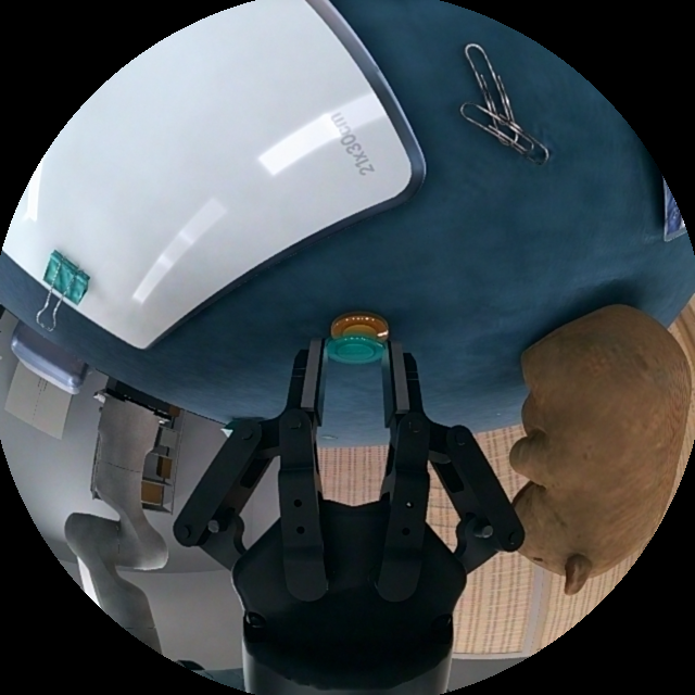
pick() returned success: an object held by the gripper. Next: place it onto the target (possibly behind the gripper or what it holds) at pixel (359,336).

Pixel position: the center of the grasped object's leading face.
x=355, y=342
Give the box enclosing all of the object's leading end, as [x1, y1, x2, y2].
[325, 327, 385, 355]
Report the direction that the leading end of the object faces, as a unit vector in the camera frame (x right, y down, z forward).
[0.04, -0.89, 0.45]
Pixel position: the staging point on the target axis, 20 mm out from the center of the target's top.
x=359, y=371
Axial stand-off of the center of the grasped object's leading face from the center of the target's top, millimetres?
5.2 mm
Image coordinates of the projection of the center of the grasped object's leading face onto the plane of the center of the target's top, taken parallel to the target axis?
x=355, y=334
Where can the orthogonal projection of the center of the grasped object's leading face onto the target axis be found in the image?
x=359, y=344
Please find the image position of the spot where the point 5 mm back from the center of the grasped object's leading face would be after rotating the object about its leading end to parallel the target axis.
x=355, y=351
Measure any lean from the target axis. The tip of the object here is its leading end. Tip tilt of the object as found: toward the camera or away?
As found, the tip is tilted 3° toward the camera.
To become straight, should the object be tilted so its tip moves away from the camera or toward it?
It should be tilted so its tip moves away from the camera.
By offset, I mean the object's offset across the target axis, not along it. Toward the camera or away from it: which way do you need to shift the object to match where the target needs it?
Away
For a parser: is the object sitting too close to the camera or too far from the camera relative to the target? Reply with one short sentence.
It is too close to the camera.
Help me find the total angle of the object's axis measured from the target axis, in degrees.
3°
